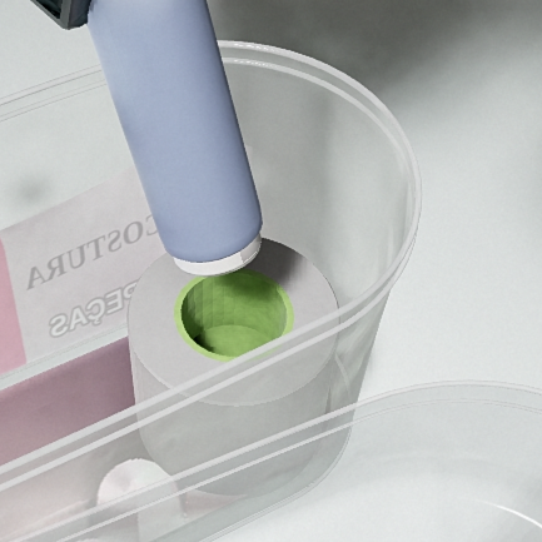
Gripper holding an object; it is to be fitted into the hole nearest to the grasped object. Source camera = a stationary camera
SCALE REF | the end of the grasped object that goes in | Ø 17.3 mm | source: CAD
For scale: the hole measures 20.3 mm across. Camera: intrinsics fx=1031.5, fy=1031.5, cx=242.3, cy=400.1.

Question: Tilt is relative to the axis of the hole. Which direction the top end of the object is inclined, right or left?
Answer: It is inclined to the left.
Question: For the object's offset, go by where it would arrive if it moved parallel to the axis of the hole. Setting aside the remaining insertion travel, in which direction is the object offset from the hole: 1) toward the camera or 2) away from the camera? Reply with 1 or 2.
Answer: 1
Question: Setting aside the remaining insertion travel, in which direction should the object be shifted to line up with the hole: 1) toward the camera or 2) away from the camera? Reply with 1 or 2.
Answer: 2
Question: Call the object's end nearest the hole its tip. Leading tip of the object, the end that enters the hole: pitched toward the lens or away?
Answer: Toward the lens
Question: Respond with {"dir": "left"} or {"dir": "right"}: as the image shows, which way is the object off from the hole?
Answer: {"dir": "left"}
